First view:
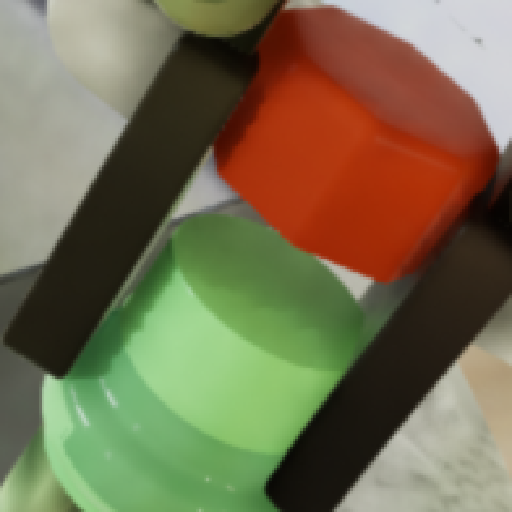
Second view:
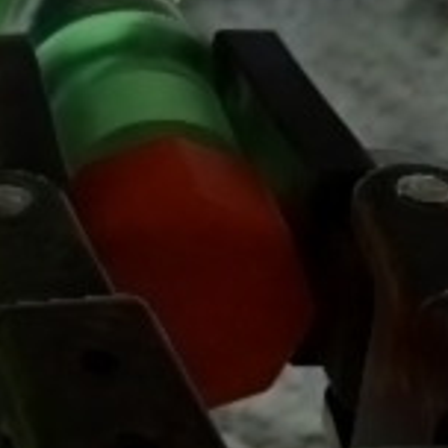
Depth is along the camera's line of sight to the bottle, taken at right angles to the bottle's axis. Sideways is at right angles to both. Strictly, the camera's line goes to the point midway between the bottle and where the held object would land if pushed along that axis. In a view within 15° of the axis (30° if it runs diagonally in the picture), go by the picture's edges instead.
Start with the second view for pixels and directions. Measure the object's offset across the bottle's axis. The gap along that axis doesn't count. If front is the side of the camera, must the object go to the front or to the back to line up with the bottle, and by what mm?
To the back, 2.4 mm.
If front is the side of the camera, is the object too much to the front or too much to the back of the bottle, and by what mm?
Too much to the front, 2.4 mm.
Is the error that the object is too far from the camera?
No
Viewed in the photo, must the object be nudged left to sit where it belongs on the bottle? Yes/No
No
